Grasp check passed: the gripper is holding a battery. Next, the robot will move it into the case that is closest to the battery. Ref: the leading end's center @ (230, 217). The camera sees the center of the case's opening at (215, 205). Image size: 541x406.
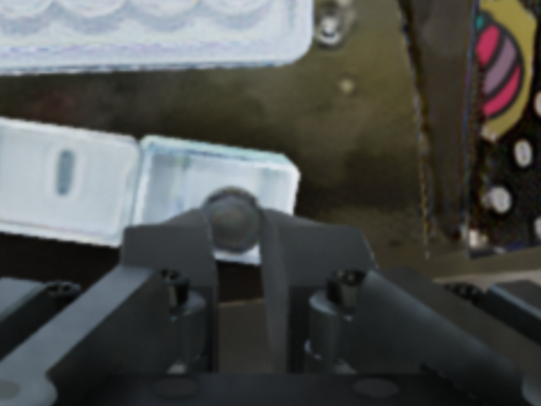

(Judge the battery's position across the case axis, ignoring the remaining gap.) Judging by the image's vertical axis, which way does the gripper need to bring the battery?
Up

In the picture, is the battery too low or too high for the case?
It's too low in the picture.

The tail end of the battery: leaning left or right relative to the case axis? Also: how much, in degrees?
8° left

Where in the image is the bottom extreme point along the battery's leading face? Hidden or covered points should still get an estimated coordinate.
(230, 250)

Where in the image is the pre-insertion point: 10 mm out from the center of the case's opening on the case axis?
(226, 220)

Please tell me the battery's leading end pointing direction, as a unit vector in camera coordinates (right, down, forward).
[-0.02, -0.09, 1.00]

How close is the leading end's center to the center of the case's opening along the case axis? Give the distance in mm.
3 mm

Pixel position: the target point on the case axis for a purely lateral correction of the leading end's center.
(218, 210)

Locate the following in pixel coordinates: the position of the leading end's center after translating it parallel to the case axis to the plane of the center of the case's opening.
(227, 213)
